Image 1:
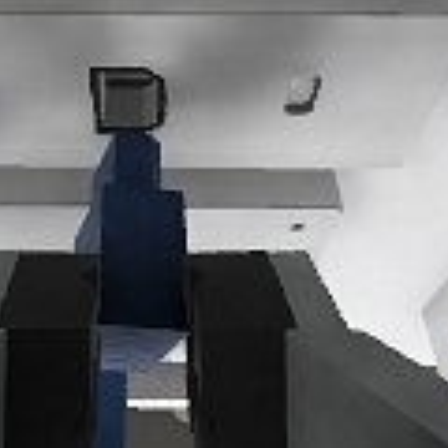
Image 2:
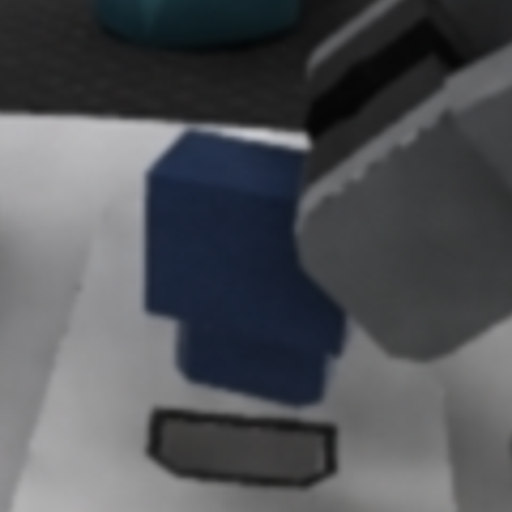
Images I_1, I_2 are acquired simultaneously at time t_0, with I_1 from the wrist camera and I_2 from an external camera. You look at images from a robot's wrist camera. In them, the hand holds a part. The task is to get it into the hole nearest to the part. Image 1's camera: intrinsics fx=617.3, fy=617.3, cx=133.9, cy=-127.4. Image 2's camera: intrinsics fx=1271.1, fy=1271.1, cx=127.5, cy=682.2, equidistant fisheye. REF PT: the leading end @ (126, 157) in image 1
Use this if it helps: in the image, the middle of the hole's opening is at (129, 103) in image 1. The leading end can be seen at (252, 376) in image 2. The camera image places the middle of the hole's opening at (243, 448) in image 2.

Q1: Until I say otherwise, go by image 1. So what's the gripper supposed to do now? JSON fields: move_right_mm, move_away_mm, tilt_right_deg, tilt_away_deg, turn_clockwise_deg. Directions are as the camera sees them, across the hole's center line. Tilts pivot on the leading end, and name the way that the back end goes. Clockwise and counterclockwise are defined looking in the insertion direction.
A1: {"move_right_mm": 0.3, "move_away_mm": 0.3, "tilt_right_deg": -1, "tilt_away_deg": -1, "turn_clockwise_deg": -15}
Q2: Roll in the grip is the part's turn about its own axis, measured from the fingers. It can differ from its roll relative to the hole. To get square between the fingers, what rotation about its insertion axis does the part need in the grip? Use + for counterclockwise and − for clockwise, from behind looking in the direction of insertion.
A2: 14°
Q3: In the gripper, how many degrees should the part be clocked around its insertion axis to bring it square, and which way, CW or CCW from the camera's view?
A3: 14° CCW
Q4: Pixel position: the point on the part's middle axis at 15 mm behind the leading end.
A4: (125, 264)
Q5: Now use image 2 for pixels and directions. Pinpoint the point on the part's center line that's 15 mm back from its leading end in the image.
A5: (262, 254)
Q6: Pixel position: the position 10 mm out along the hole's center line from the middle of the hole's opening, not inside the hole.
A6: (250, 374)
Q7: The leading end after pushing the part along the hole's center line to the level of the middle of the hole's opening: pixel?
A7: (246, 447)
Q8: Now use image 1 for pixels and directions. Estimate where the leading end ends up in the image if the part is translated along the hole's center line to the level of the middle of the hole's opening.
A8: (127, 101)
